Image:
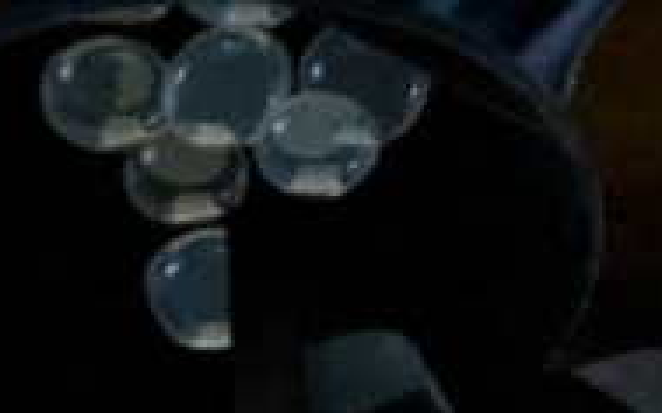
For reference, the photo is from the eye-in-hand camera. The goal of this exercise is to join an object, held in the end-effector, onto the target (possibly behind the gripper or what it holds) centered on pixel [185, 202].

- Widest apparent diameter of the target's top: 78 px
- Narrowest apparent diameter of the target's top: 53 px
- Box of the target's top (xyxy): [146, 174, 224, 227]
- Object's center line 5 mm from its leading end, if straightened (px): (215, 301)
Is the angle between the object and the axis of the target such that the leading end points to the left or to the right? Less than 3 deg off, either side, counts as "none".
none
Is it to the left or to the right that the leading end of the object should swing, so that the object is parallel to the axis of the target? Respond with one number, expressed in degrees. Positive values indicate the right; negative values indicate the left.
0
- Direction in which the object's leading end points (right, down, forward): [-0.08, -0.43, 0.90]
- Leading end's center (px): (215, 270)
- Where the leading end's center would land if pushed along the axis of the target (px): (214, 212)
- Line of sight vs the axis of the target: 48 deg
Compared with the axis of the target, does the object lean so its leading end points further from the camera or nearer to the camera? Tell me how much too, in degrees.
Further, 10 deg
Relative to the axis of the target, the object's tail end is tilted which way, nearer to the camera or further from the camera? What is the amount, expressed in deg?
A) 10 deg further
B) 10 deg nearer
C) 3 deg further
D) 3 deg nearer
B
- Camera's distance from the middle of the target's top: 13.8 cm
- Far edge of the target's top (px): (185, 228)
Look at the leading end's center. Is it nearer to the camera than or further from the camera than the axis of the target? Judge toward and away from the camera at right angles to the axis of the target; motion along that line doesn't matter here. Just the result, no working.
Further
